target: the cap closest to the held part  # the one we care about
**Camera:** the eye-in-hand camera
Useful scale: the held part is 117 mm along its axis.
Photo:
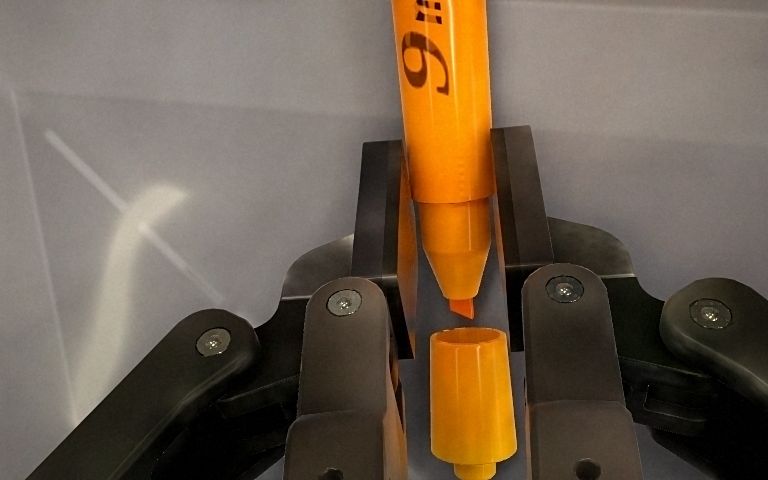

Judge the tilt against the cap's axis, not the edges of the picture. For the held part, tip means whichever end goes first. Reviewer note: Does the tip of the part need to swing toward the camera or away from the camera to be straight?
The tip needs to swing 9° toward the camera.

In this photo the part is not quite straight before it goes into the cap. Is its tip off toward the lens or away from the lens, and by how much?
Away from the lens, 9°

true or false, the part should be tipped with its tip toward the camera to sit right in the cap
true

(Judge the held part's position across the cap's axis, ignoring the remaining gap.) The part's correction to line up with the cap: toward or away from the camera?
Away
